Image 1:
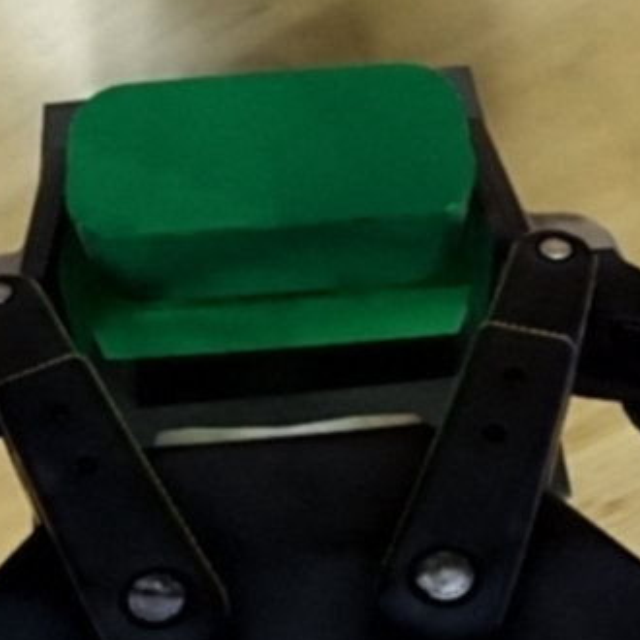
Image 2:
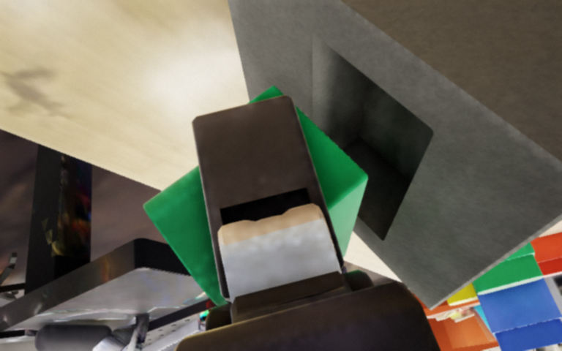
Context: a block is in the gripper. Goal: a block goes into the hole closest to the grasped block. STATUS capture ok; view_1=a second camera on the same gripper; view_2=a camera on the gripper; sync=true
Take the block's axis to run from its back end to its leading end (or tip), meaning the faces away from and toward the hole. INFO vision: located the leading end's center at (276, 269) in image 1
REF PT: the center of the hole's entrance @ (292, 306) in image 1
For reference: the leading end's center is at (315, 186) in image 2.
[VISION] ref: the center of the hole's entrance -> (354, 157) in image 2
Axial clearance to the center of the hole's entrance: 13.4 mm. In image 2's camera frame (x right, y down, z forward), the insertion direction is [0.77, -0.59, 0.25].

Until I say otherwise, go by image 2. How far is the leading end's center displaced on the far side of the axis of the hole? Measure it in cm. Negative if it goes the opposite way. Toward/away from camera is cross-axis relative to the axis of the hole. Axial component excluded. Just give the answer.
+0.31
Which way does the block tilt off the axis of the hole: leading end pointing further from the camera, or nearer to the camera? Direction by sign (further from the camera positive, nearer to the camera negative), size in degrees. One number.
-1
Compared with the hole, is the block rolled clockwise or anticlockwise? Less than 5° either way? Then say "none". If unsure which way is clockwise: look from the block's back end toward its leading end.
none
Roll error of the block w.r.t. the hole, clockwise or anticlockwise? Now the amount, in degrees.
1° clockwise
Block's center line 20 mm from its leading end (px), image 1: (272, 212)
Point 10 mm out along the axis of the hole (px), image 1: (292, 283)
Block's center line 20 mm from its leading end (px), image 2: (260, 230)
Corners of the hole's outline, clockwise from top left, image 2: (312, 32), (435, 131), (383, 241), (312, 171)
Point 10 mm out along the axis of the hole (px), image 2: (328, 178)
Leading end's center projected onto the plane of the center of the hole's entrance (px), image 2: (350, 158)
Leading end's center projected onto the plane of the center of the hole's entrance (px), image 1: (277, 301)
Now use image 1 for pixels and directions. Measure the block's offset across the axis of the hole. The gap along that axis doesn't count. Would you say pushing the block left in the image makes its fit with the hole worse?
Yes
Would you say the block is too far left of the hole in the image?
Yes
